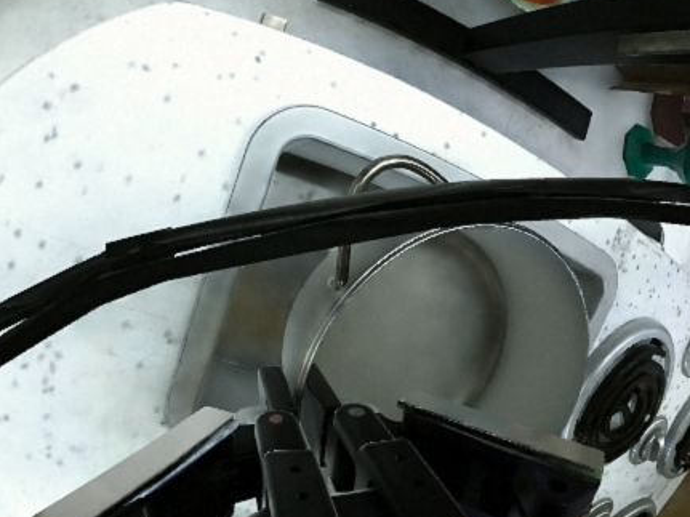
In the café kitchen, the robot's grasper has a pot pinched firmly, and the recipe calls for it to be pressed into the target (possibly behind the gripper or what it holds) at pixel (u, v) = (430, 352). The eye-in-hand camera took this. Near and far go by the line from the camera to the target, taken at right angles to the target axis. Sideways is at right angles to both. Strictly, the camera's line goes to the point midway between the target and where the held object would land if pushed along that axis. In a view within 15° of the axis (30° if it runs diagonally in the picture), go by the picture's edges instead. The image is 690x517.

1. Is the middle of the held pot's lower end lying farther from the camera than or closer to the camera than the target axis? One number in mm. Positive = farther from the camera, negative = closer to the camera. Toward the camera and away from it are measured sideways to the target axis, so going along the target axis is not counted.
-32.0
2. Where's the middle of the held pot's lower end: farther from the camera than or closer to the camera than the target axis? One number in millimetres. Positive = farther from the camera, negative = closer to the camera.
-32.0
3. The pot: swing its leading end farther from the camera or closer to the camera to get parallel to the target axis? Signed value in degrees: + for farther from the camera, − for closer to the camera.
-2.9
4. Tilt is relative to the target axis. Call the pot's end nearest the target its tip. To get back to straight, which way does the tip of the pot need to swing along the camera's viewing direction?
Toward the camera
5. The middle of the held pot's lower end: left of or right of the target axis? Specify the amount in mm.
left, 7.5 mm
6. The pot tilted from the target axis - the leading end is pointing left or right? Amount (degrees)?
left, 4.2°
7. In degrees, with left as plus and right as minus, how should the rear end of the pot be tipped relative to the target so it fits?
+4.2°
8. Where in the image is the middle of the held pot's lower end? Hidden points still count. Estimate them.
[400, 340]
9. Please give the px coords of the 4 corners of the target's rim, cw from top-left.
[287, 129], [609, 281], [496, 481], [186, 429]
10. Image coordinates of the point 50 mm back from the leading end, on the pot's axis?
[450, 387]
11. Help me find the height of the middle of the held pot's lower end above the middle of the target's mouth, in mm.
17.1 mm
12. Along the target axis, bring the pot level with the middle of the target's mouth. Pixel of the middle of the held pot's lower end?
[387, 326]
